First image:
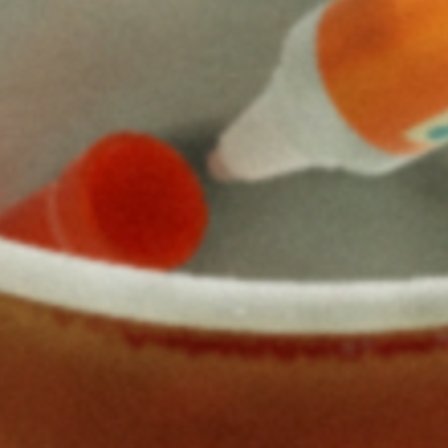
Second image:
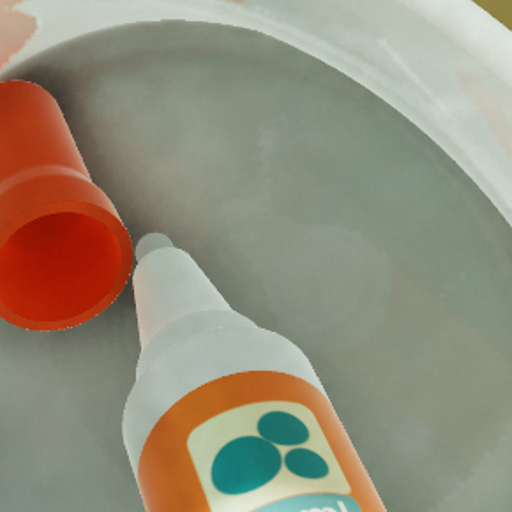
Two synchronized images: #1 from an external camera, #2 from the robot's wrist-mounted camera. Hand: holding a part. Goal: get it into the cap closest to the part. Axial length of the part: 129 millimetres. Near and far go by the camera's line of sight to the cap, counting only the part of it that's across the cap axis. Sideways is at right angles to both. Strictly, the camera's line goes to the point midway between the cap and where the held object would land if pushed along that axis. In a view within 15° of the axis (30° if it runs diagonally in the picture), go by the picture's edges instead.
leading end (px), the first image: (218, 168)
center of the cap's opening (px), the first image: (144, 201)
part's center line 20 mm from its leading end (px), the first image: (323, 108)
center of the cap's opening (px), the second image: (57, 267)
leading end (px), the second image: (151, 244)
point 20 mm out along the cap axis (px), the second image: (104, 405)
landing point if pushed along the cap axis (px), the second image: (146, 232)
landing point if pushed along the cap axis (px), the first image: (208, 172)

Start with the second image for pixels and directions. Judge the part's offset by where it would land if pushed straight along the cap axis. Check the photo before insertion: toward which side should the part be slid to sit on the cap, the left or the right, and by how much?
The left, 9 mm

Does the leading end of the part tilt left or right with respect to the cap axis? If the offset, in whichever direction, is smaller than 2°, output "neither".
neither

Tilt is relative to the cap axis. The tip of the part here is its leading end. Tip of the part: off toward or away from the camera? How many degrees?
Away, 3°

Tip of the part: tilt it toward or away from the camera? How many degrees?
Toward, 3°

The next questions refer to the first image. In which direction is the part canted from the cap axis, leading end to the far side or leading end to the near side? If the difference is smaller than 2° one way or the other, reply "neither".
neither
